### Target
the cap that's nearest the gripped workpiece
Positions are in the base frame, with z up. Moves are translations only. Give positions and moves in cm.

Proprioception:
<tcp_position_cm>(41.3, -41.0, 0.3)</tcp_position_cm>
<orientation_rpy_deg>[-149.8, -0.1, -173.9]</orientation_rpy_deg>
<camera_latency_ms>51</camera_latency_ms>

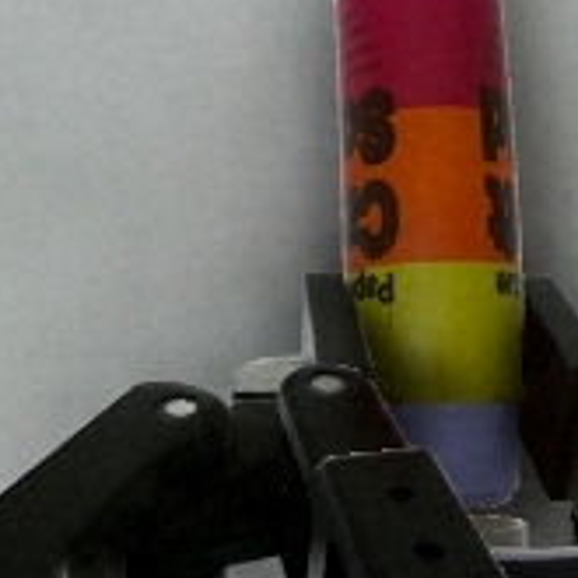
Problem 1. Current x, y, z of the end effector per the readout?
(41.3, -41.0, 0.3)
